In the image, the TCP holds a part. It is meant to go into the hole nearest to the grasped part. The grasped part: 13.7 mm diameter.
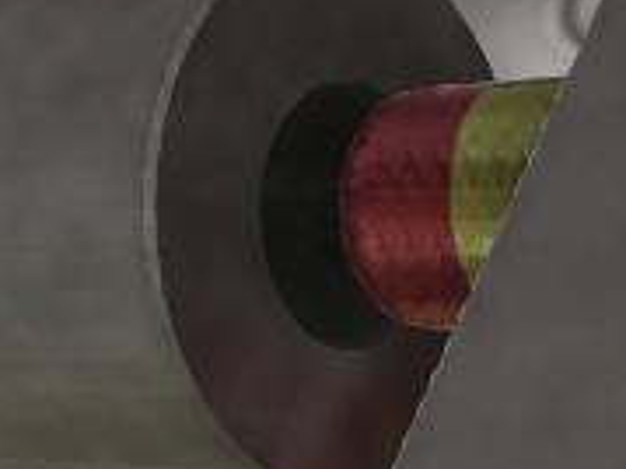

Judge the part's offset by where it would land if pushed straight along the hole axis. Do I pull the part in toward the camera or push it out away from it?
Push it out away from the camera, 5.4 mm.
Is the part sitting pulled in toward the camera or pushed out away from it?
Pulled in toward the camera, 5.4 mm.
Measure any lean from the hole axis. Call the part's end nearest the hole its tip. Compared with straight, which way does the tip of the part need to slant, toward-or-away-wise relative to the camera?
Away from the camera
